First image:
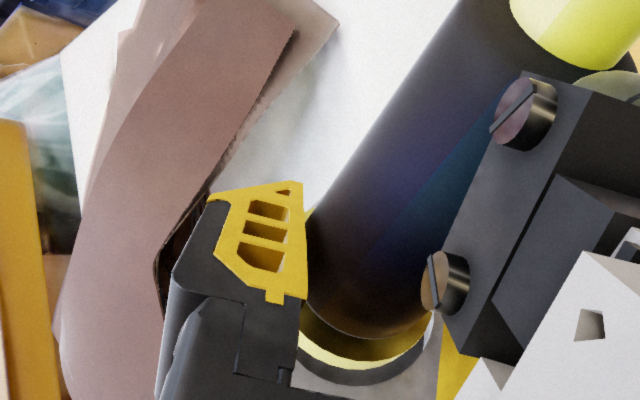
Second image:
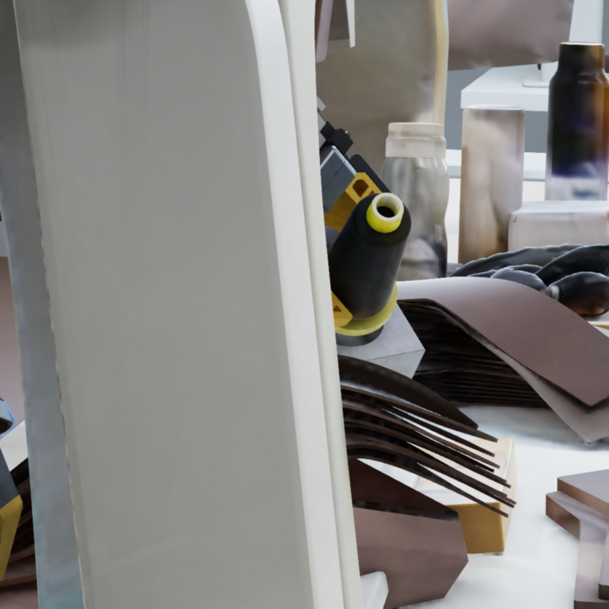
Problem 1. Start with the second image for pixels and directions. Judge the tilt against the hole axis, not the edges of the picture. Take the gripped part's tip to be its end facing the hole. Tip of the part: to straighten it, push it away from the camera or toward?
Toward

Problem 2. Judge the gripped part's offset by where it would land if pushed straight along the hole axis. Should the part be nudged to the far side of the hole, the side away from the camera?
No

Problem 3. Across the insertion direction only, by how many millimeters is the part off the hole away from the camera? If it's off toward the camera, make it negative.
+2 mm

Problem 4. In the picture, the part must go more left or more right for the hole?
More left

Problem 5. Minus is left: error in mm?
2 mm

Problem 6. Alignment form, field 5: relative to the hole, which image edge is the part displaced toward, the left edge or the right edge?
Right edge
